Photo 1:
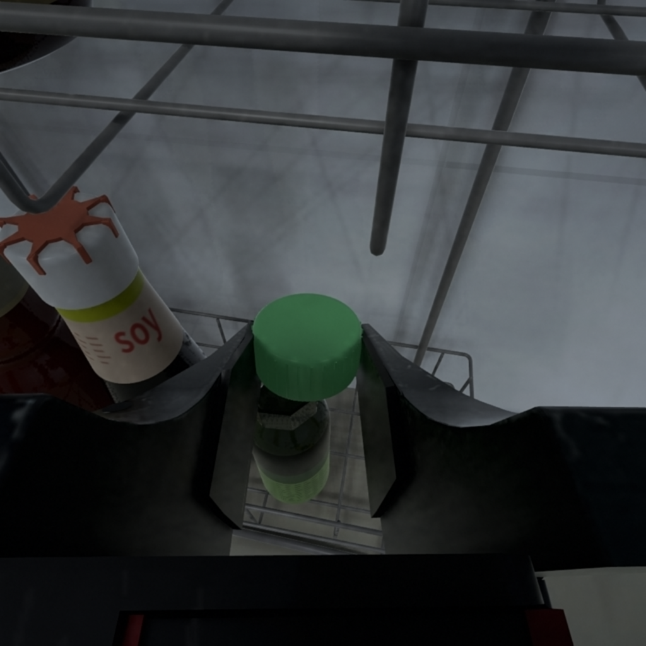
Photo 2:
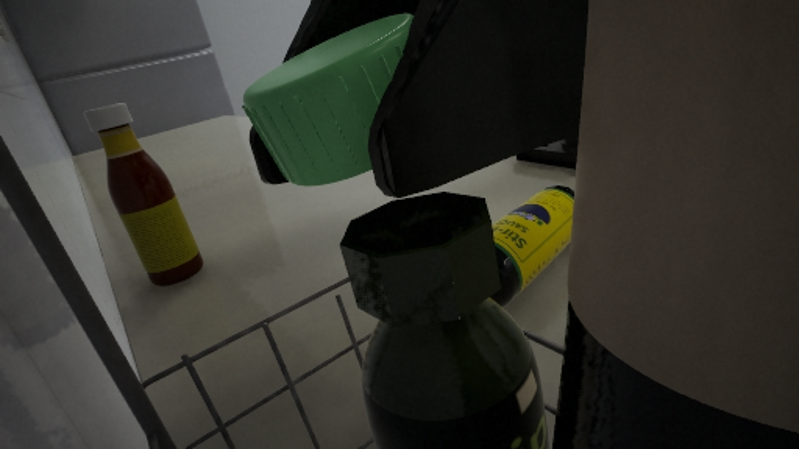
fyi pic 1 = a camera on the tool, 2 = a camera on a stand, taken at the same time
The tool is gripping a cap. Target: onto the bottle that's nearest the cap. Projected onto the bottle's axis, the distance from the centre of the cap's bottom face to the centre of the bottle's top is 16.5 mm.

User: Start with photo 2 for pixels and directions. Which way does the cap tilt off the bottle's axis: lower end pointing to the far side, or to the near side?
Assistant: Far side

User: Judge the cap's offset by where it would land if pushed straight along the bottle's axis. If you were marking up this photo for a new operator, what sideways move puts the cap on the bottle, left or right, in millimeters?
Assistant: Right, 6 mm

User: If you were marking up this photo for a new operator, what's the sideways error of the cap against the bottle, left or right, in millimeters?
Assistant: Left, 6 mm

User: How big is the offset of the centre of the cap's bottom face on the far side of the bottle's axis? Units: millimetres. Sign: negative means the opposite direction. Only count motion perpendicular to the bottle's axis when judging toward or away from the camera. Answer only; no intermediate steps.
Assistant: 9

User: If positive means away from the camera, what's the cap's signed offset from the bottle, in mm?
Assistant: +9 mm
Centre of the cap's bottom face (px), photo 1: (307, 361)
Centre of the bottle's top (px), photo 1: (281, 379)
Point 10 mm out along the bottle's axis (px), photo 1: (279, 366)
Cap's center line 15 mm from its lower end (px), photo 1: (307, 329)
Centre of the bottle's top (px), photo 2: (414, 219)
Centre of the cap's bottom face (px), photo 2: (366, 137)
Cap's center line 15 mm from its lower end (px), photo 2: (333, 67)
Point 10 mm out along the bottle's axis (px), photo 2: (404, 172)
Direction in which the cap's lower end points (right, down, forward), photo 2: [0.38, 0.79, 0.49]
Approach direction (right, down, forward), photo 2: [0.20, 0.90, 0.38]
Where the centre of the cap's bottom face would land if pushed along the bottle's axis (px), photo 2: (383, 210)
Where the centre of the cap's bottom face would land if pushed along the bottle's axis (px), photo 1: (308, 383)

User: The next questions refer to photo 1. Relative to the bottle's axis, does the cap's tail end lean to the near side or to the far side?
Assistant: Far side

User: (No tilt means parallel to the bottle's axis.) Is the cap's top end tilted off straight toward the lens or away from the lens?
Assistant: Away from the lens, 13 degrees.
